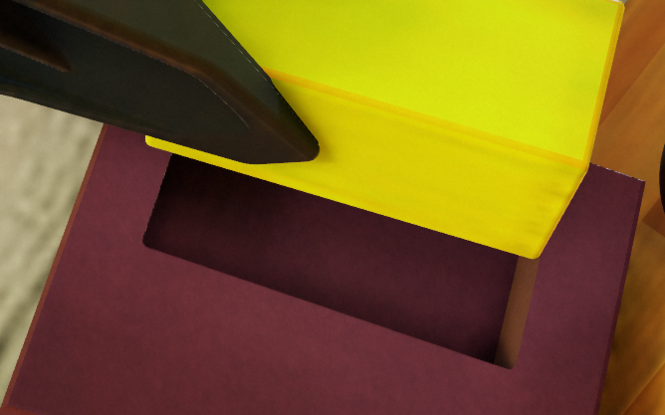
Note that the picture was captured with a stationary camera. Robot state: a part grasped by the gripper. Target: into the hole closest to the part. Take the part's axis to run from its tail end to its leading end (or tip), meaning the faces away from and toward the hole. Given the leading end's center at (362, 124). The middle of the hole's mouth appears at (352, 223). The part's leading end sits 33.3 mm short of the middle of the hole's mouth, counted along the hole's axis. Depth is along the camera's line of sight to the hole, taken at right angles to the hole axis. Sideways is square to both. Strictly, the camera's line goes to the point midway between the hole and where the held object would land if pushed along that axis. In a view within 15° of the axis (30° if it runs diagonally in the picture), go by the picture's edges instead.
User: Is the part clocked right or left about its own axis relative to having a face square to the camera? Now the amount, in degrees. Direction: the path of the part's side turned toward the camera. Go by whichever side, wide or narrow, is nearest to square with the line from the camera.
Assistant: 1° right
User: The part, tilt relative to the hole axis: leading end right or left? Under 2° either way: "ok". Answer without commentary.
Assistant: Right
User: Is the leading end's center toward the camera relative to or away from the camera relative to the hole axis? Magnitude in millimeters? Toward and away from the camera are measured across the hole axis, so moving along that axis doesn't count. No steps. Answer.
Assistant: 4 mm toward
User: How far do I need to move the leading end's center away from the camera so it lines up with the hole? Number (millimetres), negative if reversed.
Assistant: 4
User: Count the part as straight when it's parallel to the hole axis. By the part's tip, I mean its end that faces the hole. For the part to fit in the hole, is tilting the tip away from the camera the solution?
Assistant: No
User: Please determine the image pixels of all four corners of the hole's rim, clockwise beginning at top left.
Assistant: (196, 80), (552, 202), (514, 371), (140, 244)
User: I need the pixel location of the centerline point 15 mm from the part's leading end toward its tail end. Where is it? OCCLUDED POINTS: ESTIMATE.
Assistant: (380, 71)
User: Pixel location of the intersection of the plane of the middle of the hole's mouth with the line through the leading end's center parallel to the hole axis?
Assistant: (312, 224)
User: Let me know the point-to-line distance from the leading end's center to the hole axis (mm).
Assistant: 7
